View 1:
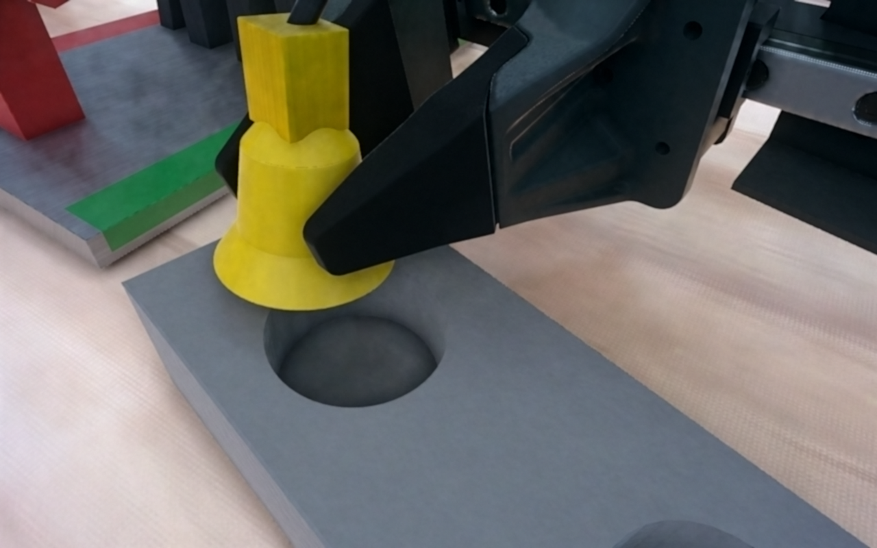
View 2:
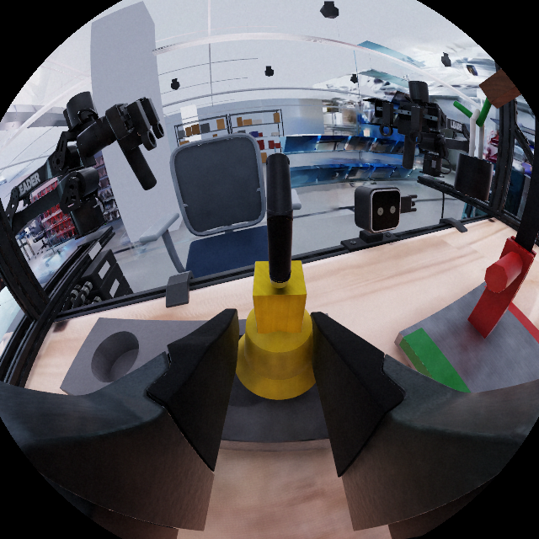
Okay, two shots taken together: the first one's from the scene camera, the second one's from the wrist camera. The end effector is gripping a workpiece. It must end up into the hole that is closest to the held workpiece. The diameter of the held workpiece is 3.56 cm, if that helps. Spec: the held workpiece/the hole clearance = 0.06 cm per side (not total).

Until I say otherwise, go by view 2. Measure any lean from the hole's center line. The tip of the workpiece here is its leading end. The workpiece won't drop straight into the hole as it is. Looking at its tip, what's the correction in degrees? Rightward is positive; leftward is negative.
+3°

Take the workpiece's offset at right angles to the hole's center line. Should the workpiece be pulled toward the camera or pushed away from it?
pushed

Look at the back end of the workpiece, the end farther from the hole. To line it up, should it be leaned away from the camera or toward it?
Away

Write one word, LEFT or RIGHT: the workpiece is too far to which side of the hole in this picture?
RIGHT

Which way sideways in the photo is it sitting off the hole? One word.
right

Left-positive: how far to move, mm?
15.5 mm
